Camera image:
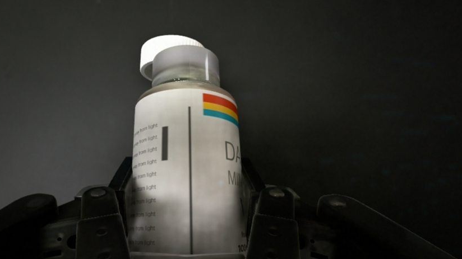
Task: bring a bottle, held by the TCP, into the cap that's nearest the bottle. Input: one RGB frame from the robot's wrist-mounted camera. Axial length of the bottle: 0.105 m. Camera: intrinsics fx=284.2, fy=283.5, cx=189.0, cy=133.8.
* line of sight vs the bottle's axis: 58.0 degrees
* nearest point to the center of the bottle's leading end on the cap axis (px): [173, 80]
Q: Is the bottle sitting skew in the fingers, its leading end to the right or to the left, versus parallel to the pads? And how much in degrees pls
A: left, 0.8 degrees
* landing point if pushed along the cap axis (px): [185, 57]
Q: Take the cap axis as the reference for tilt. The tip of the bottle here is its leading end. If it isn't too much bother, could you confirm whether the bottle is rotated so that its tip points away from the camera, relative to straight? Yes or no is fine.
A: Yes
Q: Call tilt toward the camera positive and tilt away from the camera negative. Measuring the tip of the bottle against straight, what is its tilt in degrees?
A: -6.7°
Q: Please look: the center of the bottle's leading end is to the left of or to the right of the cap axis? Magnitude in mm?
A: right, 7 mm
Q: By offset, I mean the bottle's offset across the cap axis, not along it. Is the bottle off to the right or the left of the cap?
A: It's off to the right.
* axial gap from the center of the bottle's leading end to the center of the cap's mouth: 4 mm
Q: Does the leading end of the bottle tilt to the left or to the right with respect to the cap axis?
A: left
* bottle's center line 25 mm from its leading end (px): [186, 108]
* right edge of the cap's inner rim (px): [202, 74]
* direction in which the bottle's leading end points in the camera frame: [-0.01, -0.95, 0.31]
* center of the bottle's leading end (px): [185, 64]
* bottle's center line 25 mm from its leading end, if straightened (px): [184, 110]
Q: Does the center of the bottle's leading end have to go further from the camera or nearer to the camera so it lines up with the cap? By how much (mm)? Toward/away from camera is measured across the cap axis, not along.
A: further, 21 mm
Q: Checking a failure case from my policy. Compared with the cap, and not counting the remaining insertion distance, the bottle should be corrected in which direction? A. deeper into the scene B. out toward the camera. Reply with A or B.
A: A
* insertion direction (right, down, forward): [0.02, -0.98, 0.20]
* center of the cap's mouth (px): [173, 73]
